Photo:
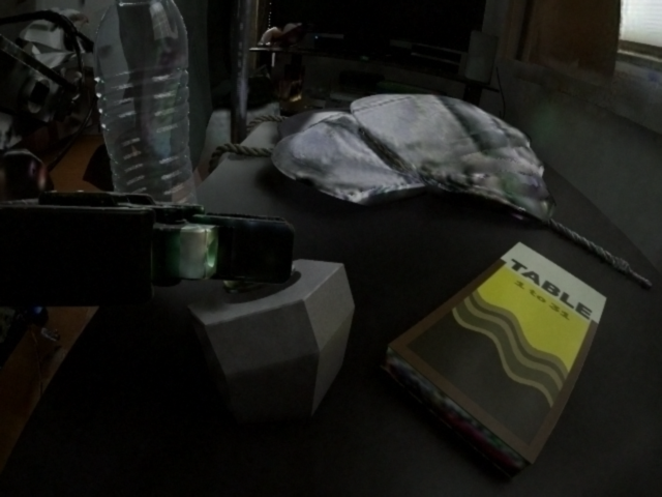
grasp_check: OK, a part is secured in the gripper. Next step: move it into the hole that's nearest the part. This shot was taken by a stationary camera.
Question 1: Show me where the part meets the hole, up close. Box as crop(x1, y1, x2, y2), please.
crop(190, 220, 330, 360)
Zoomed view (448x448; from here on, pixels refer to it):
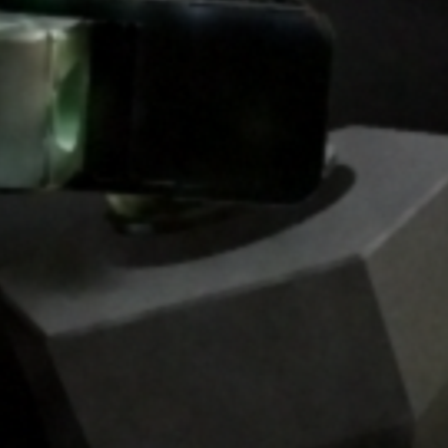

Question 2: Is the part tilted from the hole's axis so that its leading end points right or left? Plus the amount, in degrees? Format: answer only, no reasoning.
2 deg left

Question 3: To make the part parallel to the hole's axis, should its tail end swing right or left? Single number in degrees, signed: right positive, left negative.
-2
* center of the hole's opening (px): (226, 211)
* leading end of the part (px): (221, 193)
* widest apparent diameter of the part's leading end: 242 px
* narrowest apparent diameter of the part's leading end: 57 px
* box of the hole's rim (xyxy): [100, 162, 356, 268]
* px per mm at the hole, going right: 7.6
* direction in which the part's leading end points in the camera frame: [0.23, 0.95, 0.20]
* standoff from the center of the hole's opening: 2 mm
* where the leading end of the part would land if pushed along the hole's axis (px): (225, 206)
